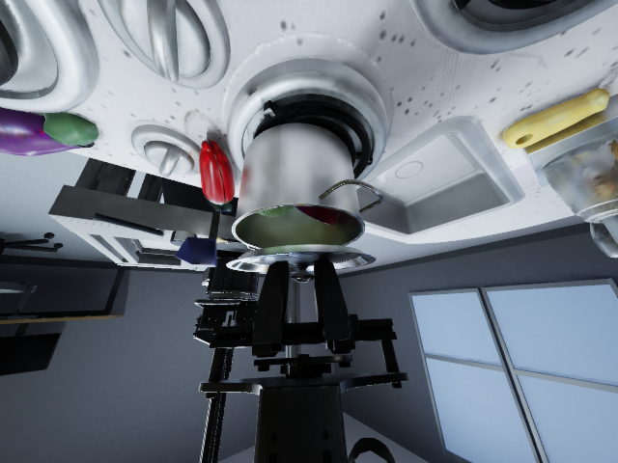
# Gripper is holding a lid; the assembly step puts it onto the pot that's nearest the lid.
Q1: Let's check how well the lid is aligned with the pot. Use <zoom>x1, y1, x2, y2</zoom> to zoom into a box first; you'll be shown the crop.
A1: <zoom>190, 100, 470, 380</zoom>
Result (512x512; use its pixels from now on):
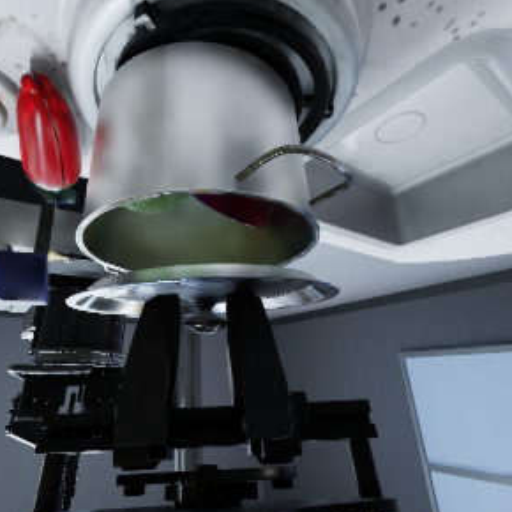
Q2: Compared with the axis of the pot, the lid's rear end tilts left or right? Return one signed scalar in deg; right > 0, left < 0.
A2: 0.7
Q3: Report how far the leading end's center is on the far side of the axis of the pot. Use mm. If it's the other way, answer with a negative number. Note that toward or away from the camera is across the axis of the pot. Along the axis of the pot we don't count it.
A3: 0
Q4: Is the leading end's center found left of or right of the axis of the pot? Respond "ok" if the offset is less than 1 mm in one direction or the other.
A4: right
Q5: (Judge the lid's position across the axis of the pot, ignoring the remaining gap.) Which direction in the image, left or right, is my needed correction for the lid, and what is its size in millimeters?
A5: Left, 1 mm
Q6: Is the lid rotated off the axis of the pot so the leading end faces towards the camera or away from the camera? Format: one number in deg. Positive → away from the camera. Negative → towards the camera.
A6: -4.4
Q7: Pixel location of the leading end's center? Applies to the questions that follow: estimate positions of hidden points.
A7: (204, 288)
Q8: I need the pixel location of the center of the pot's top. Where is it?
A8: (200, 249)
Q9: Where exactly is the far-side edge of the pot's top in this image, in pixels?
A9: (201, 280)
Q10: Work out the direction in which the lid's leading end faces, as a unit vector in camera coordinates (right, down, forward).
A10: [-0.04, -0.95, 0.30]
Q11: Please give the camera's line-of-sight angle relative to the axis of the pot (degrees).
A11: 69.9
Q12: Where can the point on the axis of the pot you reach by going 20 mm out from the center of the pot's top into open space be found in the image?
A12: (201, 299)
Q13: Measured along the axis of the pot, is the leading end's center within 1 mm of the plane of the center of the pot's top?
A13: no
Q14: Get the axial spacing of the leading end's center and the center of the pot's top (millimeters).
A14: 16
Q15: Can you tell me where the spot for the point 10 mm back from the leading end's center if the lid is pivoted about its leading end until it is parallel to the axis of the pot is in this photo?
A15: (205, 315)
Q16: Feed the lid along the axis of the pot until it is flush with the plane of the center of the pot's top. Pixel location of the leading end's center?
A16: (204, 250)
